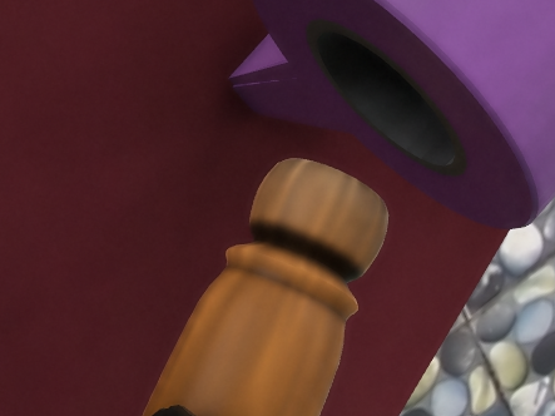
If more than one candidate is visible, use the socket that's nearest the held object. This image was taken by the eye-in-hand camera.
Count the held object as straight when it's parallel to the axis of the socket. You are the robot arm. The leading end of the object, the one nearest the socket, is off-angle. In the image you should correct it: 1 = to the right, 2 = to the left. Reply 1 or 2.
1
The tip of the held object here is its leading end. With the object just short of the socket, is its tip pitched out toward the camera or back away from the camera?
Back away from the camera
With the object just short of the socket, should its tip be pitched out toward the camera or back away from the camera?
Out toward the camera
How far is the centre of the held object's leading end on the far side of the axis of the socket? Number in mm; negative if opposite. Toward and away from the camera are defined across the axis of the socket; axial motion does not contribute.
+5
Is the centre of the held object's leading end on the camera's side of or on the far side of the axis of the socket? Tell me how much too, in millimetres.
5 mm to the far side
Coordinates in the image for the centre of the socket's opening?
(385, 101)
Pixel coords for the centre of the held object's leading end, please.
(335, 184)
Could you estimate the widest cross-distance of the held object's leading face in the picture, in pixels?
126
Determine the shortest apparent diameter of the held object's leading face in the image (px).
37
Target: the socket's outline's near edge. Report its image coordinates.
(404, 78)
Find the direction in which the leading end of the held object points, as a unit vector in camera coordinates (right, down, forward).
[0.40, -0.91, 0.11]
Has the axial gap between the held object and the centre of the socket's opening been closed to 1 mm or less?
no
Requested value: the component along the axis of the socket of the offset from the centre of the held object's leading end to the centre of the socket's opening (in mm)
12
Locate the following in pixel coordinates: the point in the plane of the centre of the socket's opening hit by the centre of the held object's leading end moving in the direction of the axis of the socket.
(391, 121)
